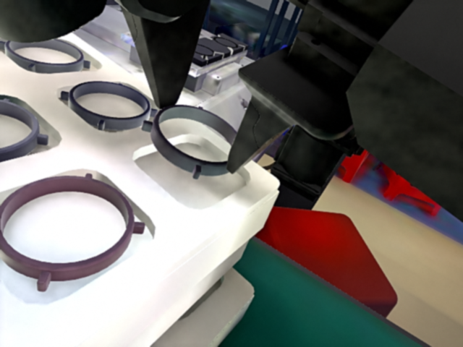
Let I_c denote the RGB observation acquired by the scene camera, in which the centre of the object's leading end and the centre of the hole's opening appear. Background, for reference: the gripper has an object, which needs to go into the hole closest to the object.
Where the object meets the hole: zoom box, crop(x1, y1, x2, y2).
crop(70, 90, 290, 310)
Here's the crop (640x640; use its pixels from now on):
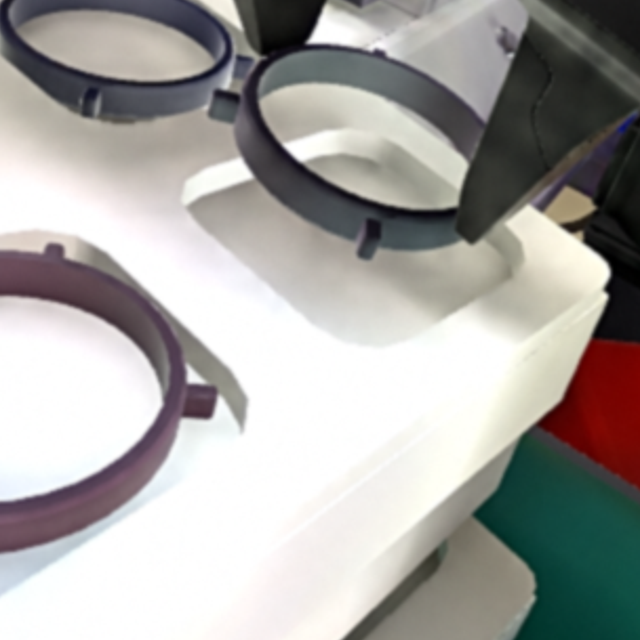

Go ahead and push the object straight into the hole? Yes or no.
No. Swing the object's upper end 5° left and 3° farther from the camera, pivoting on its bottom. Move the object 2.5 mm right. Then slide it straight in.

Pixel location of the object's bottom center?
(366, 157)

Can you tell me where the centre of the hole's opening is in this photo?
(361, 223)

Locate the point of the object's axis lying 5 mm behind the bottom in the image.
(375, 135)

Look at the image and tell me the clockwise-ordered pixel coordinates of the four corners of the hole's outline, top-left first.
(151, 185), (363, 118), (550, 256), (361, 370)

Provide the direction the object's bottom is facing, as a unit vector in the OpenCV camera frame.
[-0.39, 0.70, 0.60]

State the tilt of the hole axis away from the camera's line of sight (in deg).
54°

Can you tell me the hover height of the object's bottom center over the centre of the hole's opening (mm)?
13.2 mm

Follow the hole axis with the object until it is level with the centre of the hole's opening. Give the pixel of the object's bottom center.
(348, 216)

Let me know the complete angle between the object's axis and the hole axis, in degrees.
6°
